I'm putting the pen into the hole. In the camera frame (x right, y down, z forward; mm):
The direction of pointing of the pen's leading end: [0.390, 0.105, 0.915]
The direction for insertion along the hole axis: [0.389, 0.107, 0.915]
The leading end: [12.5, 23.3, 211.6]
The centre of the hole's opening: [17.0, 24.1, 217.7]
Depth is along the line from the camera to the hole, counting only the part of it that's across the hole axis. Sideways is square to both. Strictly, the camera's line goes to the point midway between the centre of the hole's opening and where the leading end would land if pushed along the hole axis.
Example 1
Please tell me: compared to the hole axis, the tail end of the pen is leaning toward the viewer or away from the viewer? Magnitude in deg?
0°
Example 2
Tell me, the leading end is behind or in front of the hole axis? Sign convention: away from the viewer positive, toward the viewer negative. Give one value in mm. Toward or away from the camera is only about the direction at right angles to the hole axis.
1.7
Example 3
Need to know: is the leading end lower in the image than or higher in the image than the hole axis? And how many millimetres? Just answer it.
0.0 mm
